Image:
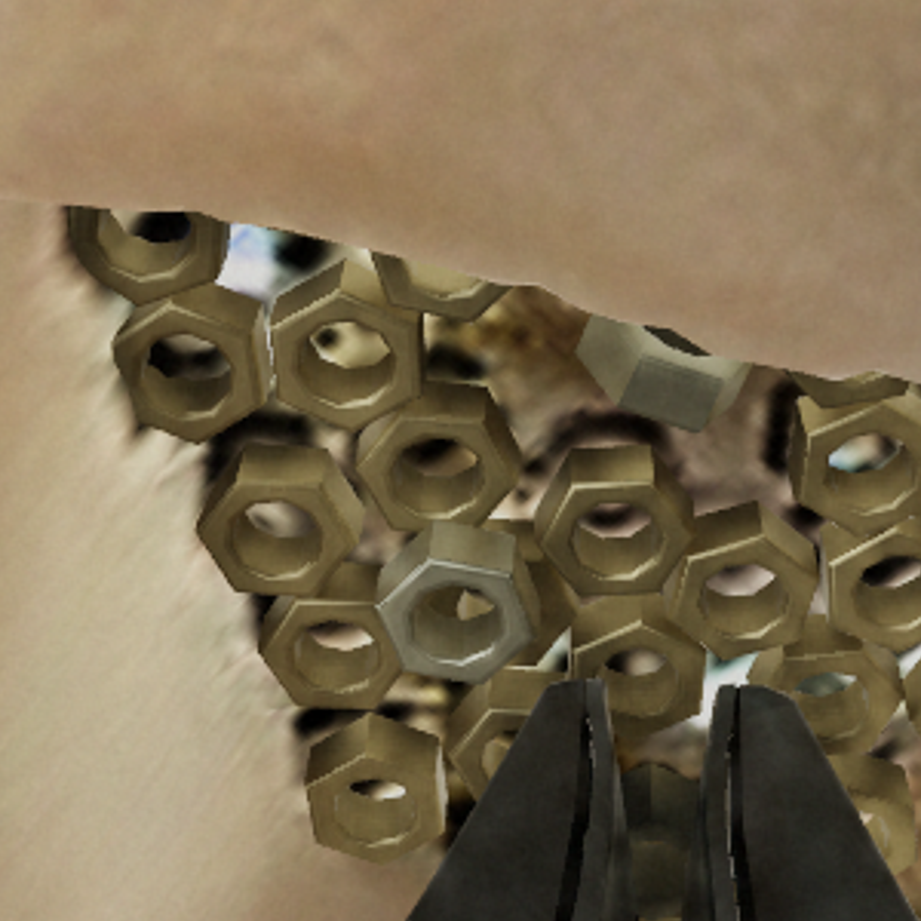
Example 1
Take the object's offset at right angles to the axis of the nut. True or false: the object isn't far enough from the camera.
False
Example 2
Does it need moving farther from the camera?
No.
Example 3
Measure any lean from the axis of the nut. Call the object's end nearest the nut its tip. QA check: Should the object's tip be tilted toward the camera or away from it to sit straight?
The tip should be tilted 7° away from the camera.
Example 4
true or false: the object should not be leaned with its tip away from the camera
false
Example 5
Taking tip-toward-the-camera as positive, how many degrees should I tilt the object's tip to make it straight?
-7 degrees
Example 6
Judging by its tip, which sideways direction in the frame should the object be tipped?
Left
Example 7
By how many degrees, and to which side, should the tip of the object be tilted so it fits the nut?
4° to the left
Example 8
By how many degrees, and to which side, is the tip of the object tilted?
4° to the right
